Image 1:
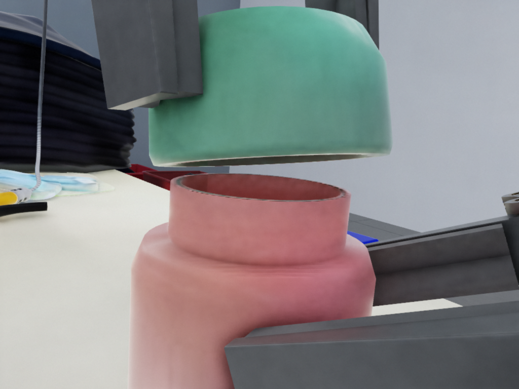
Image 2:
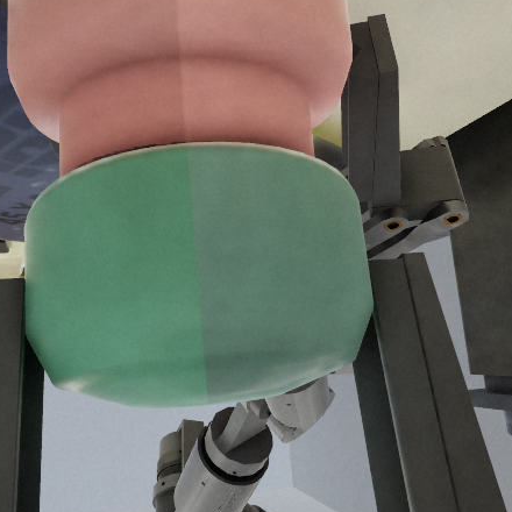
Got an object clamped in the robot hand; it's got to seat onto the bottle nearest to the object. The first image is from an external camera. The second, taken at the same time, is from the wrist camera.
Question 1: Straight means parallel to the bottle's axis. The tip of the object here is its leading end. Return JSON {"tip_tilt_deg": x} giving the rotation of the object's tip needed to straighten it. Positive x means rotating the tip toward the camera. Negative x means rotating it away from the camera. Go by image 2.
{"tip_tilt_deg": 10}
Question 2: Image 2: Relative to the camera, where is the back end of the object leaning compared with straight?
Toward the camera
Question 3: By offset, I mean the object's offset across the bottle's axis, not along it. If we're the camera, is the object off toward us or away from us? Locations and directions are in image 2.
away from us
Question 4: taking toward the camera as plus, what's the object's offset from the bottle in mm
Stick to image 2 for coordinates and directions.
-2.9 mm
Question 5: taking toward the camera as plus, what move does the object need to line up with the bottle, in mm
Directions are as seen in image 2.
+2.9 mm
